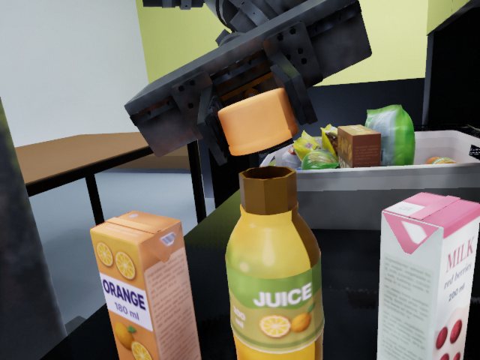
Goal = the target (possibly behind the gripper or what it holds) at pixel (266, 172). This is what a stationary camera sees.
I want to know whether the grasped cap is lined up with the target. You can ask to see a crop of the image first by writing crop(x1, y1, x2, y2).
crop(190, 90, 340, 240)
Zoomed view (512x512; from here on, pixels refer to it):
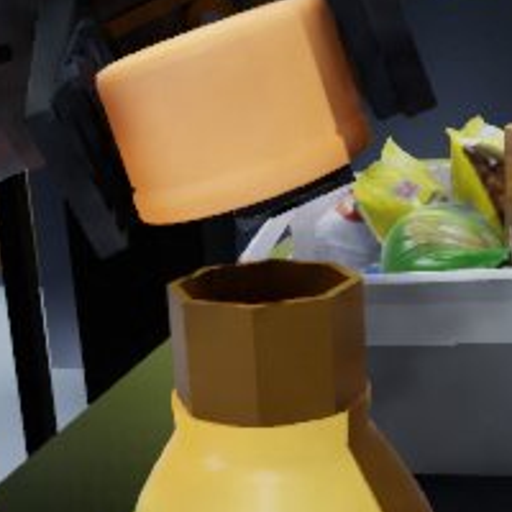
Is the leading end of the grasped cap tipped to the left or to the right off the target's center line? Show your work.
Leading end at (255, 176)
10 mm back along its center line: (229, 101)
If it were straight, that would be at (249, 97)
The difference has a component of 20.0 px to the left
At about 8.02 px/mm, that's 20.0 / 8.02 = 2.5 mm
Its back end leans asin(2.5 / 10) = 14° that way, so its leading end points to the right
=> Right
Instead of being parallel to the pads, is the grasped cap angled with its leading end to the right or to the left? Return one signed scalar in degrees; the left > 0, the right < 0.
6
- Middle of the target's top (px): (262, 280)
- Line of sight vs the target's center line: 75 deg
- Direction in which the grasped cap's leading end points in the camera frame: [0.34, 0.90, 0.27]
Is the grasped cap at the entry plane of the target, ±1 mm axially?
No
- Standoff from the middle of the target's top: 13.8 mm
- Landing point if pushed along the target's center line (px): (262, 280)
